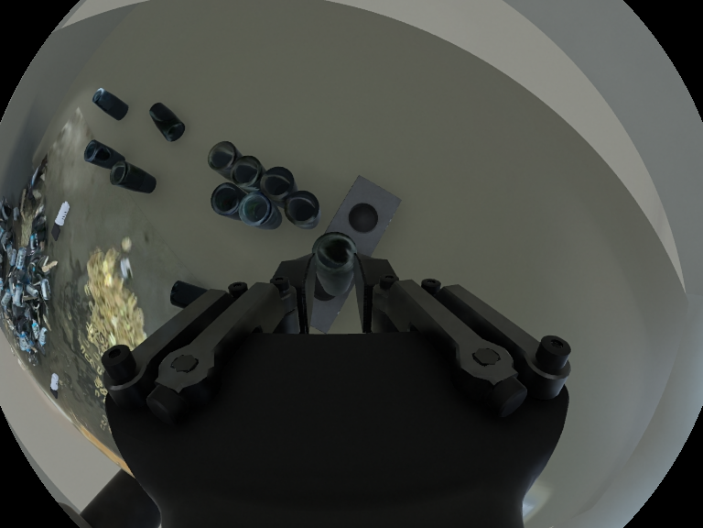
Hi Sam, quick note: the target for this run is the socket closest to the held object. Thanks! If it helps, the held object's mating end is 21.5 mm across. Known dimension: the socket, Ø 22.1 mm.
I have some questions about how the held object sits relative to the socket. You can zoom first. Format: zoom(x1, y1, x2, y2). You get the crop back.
zoom(280, 230, 390, 340)
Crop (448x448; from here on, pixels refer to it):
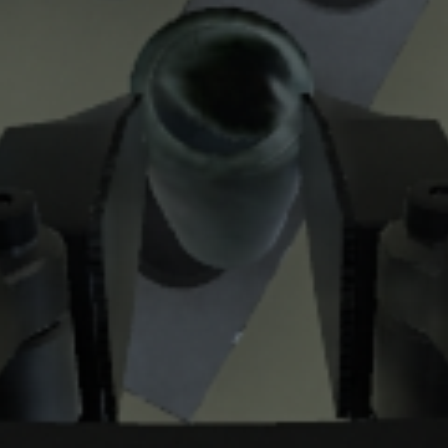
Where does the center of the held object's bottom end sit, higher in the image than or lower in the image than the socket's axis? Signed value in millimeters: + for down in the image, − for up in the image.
-2.8
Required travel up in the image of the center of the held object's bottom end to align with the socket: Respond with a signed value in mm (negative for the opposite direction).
-2.8
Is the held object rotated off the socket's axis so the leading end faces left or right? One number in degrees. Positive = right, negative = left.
1
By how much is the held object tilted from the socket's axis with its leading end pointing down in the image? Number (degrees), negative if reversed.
24
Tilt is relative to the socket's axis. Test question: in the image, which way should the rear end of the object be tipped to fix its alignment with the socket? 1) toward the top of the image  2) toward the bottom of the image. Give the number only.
2
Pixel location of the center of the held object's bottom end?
[227, 216]
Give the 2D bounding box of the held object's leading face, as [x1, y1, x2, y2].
[172, 165, 282, 269]
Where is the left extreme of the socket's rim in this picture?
[119, 228]
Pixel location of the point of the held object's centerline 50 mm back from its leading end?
[221, 93]
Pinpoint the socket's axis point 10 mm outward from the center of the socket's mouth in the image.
[179, 235]
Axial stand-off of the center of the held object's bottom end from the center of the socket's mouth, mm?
Hard to tell when looking along the axis: roughly 0 to 14 mm. A look from the side would help.
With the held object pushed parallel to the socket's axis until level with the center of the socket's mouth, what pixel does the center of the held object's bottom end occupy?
[226, 212]
